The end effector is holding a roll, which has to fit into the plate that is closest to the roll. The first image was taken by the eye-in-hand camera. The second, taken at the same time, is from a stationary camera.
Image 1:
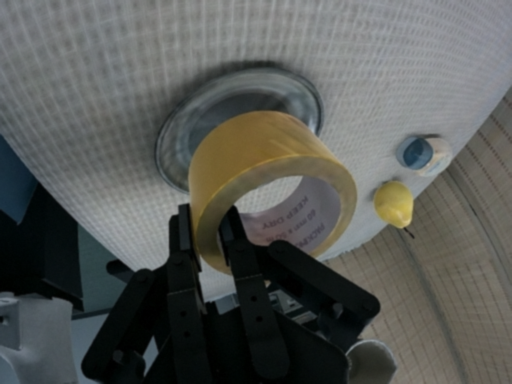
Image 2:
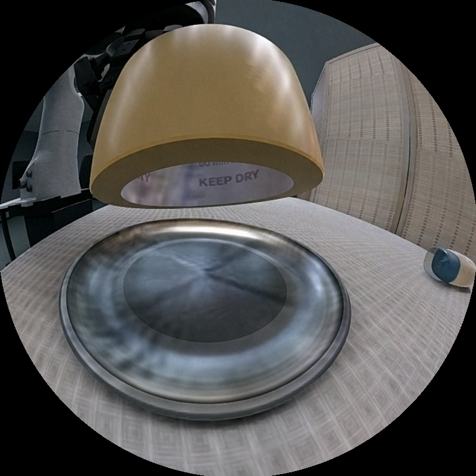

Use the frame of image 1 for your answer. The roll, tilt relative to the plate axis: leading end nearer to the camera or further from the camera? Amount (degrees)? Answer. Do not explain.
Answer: further, 19 degrees
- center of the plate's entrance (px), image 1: (245, 146)
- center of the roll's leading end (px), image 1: (257, 174)
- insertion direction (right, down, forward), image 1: [-0.35, -0.81, 0.48]
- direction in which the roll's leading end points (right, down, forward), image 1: [-0.26, -0.62, 0.74]
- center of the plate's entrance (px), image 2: (206, 252)
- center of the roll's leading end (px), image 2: (207, 194)
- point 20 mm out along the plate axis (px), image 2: (208, 213)
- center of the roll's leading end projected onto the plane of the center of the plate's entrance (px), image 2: (203, 252)
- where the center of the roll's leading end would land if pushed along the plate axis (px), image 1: (244, 146)
